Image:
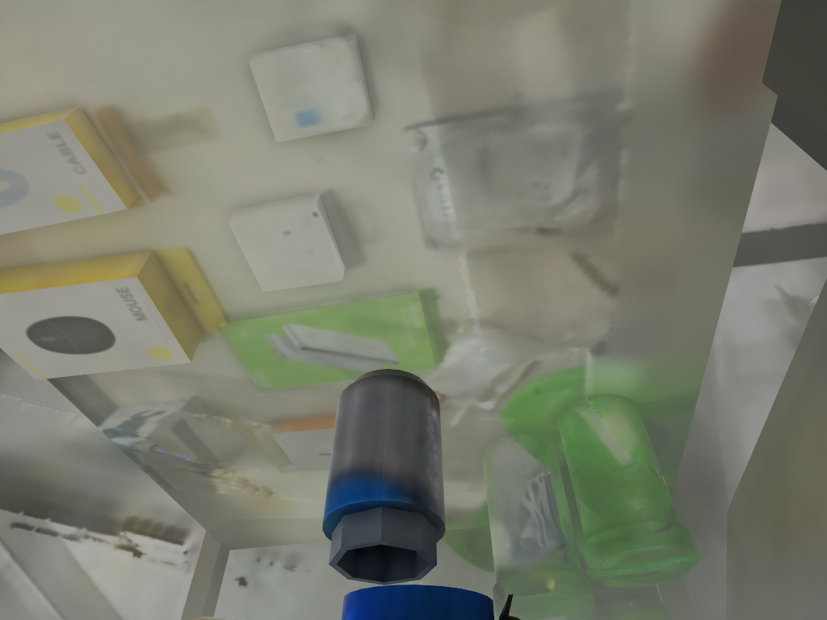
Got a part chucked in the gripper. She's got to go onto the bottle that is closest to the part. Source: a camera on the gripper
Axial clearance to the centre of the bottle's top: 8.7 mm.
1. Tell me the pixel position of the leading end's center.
[418, 602]
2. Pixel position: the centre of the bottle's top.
[382, 565]
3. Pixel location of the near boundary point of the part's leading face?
[420, 584]
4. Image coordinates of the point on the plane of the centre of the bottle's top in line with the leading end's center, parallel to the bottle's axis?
[417, 551]
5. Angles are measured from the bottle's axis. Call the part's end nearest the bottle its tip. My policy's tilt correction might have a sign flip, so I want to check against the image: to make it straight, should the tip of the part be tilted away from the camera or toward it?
The tip should be tilted away from the camera.
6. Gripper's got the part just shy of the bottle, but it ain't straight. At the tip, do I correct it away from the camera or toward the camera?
Away
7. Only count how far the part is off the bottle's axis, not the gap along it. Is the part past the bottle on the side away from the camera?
No
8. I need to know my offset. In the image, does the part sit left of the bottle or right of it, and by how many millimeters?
Right of it, 6.6 mm
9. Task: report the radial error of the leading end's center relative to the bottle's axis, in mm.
9.1
